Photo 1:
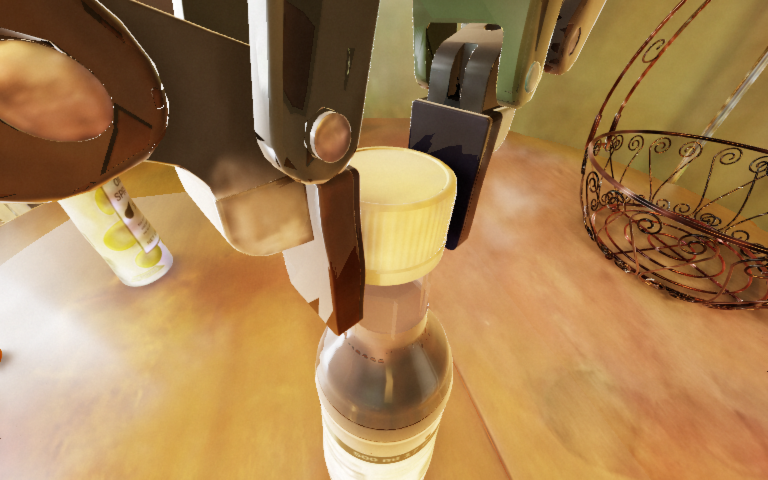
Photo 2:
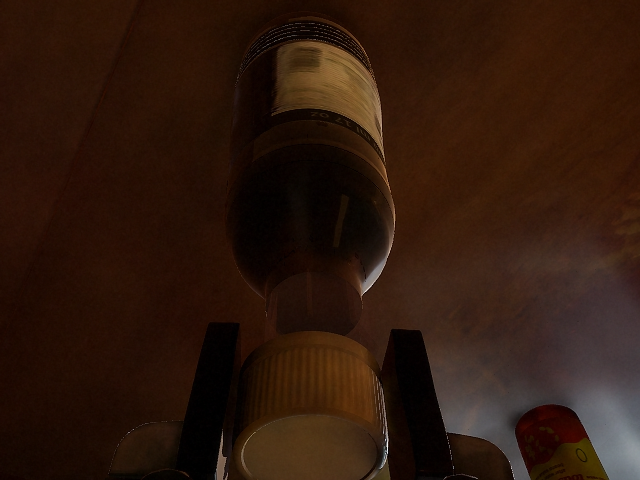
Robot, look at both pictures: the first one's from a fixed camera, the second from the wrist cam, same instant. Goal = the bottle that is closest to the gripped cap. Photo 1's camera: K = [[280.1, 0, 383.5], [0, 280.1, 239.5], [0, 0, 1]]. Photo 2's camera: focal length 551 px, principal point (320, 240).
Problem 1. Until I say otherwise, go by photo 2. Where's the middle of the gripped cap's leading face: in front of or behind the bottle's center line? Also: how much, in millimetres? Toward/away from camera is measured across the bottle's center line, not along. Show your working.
Photo 2: leading end at (310, 381), bottle at (320, 356)
Photo 1: leading end at (382, 239), bottle at (383, 262)
Let g be the gap along the axis, d the offset away from photo 2's camera, and s the offset to the right in photo 2
s ≈ -2.6 mm
In photo 2 it looks 5.5 mm out along the axis: 0.73 g + 0.69 d + 0.01 s = 5.5
In photo 1 it looks -0.7 mm across the axis (right is positive): -0.78 d - 0.63 s = -0.7
Solving: g = 4.7 mm, d = 3.0 mm
Answer: behind, 3.0 mm
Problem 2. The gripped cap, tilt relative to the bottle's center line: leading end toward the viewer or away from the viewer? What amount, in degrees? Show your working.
If it were straight, the gripped cap would be seen about 49° from end-on
It's seen about 50° from end-on
Its tail end leans 50 - 49 = 1° away from the viewer, so its leading end points toward the viewer
Answer: toward, 1°
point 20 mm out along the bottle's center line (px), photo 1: (385, 199)
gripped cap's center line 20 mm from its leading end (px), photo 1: (383, 170)
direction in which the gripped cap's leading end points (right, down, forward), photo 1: [-0.02, 0.77, 0.63]
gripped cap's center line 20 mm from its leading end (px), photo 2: (310, 459)
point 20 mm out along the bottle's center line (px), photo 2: (324, 428)
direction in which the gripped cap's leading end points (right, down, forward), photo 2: [-0.02, -0.58, 0.81]
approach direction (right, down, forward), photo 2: [-0.04, -0.57, 0.82]
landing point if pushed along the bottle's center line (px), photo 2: (309, 366)
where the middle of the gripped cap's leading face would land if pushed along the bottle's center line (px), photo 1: (381, 252)
